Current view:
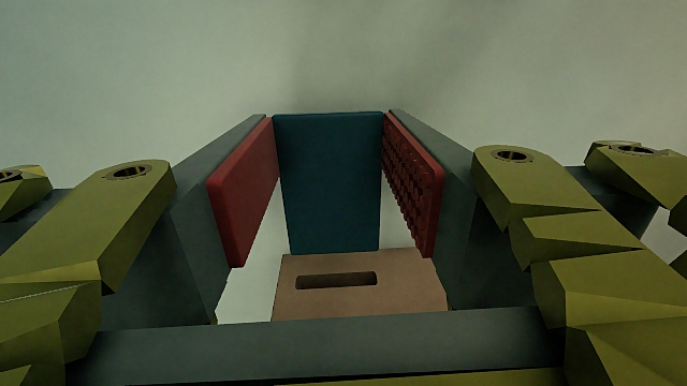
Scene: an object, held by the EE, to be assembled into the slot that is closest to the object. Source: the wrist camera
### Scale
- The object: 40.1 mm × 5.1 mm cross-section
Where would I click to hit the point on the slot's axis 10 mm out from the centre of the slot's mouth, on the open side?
(335, 267)
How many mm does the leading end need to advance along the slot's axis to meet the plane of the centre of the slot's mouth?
31.8 mm
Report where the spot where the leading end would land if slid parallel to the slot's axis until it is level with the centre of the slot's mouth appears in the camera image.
(337, 295)
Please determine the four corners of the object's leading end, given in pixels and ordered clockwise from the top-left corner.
(291, 249), (377, 245), (379, 252), (290, 257)
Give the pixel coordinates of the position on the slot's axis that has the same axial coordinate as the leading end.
(333, 236)
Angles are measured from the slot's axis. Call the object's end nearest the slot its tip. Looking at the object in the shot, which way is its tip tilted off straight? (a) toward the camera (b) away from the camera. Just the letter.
a
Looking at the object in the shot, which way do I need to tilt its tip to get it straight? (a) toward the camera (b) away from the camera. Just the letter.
b
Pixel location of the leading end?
(334, 251)
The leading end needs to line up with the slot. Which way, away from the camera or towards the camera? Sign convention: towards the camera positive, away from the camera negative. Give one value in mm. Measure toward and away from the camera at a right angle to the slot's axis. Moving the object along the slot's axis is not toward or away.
-10.2
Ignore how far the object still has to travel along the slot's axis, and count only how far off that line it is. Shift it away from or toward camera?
Away
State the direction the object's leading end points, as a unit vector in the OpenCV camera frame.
[0.03, 0.89, 0.45]
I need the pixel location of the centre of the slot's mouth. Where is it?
(336, 280)
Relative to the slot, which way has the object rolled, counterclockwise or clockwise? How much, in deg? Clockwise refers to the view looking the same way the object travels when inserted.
0°
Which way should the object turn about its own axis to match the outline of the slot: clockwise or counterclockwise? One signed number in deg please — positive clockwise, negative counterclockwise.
0
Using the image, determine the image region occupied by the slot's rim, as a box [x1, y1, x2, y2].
[294, 271, 378, 289]
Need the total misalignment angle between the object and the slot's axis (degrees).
5°
